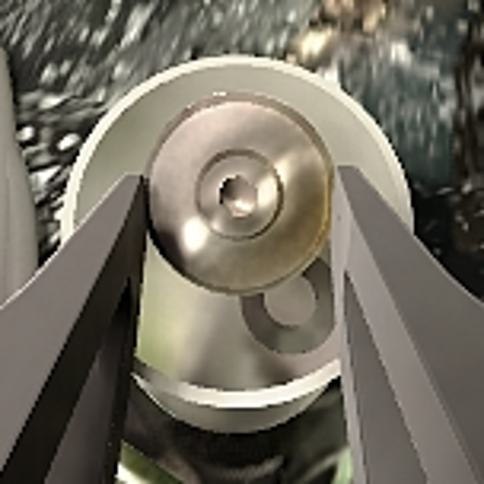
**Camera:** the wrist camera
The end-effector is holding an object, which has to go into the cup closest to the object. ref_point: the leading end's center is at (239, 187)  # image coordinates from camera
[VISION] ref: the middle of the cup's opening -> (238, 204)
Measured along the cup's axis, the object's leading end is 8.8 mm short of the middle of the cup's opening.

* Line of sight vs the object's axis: 11.0°
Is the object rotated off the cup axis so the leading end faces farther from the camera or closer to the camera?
Farther
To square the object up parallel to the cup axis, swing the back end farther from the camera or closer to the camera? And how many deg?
33.3° farther
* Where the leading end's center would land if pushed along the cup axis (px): (238, 207)
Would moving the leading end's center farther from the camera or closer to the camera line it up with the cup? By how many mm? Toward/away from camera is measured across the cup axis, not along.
0 mm
